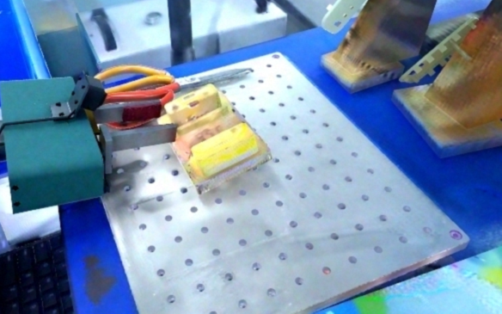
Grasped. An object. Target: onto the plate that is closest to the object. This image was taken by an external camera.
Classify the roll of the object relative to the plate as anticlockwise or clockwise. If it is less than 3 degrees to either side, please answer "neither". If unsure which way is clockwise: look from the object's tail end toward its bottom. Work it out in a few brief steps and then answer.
Across its bottom, its midline runs from (177, 158) to (245, 125)
Matched to the plate, that would run from (177, 158) to (245, 125)
So it's rolled about 0°
So: neither
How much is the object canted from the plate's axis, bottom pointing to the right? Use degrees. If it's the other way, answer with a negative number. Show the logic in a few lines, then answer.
Bottom at (211, 141)
30 mm back along its center line: (204, 119)
If it were straight, that would be at (211, 118)
The difference has a component of 6.9 px to the left
At about 1.07 px/mm, that's 6.9 / 1.07 = 6.4 mm
Its tail end leans asin(6.4 / 30) = 12° that way, so its bottom points to the right
So: 12
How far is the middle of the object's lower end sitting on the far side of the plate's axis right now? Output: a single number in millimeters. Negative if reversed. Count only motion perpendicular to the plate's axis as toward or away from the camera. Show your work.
Bottom at (211, 141), plate at (236, 162)
Gap along the axis ≈ 17.6 mm
Pushed straight on, it lands at (212, 154)
Its miss has a component of 7.1 px further from the camera
Scale that way ≈ 0.73 px/mm
Offset = 7.1 / 0.73 = 9.7 mm
So: 9.7
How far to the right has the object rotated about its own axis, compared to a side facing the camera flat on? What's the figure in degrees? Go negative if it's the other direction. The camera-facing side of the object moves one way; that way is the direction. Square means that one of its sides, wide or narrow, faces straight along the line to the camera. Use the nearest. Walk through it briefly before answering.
Across its bottom, its midline runs from (177, 158) to (245, 125)
Square to the camera, that would run from (175, 153) to (248, 129)
So it's rolled about 11° to the right
So: 11
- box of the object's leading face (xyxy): [159, 97, 273, 196]
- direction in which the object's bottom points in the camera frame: [0.28, 0.74, 0.61]
